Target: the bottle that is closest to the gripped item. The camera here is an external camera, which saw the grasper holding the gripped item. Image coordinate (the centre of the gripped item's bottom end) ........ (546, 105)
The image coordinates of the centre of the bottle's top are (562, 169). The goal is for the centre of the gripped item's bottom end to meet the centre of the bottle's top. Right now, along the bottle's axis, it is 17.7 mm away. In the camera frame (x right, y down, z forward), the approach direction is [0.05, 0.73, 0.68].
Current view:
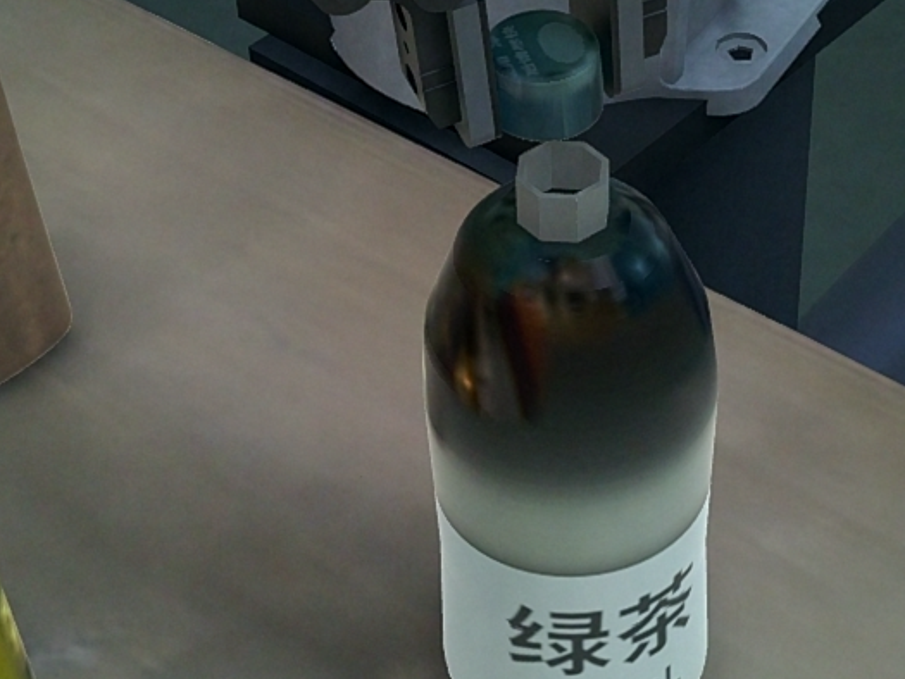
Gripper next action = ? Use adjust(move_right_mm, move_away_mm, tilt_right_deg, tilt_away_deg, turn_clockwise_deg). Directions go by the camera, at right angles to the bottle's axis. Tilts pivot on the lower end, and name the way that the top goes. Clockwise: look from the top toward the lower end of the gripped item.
adjust(2.9, 1.2, 3, 2, 0)
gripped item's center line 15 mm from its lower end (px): (540, 46)
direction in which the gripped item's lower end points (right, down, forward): [0.09, 0.70, 0.70]
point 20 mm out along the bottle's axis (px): (560, 91)
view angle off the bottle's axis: 51°
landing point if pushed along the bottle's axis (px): (548, 173)
